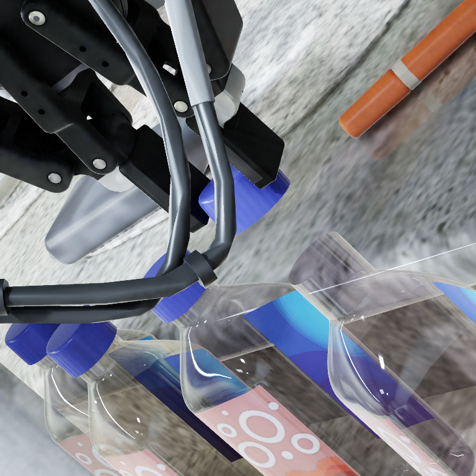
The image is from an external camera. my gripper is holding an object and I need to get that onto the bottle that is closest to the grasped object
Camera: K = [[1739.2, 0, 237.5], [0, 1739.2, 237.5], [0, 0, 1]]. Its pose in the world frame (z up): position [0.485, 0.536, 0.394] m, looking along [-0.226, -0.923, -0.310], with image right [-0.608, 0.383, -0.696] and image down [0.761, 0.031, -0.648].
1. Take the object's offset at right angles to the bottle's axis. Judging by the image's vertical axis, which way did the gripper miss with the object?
Down
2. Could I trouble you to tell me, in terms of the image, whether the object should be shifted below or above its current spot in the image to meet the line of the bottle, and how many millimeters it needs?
Above, 0.7 mm
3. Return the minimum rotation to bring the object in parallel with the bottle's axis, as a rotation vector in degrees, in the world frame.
[-4, 6, 0]
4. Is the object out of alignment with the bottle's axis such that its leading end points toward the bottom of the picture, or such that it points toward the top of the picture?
down
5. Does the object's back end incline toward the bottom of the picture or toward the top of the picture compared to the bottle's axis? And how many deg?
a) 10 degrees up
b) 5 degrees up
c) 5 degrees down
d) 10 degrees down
b
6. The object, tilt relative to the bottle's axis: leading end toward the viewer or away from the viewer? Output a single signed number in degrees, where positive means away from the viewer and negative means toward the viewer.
-5
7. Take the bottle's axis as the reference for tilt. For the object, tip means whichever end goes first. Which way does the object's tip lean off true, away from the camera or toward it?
Toward
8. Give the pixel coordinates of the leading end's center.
(257, 207)
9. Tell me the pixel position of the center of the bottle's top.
(313, 258)
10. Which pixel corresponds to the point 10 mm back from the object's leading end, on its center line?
(239, 187)
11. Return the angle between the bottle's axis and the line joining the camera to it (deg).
70 degrees
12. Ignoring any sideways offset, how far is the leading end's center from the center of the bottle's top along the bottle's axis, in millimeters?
29.1 mm
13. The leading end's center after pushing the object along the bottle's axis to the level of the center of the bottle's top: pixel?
(312, 259)
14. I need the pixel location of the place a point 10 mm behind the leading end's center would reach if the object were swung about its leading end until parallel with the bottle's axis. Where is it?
(238, 189)
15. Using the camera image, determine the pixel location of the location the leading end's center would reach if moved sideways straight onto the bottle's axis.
(259, 206)
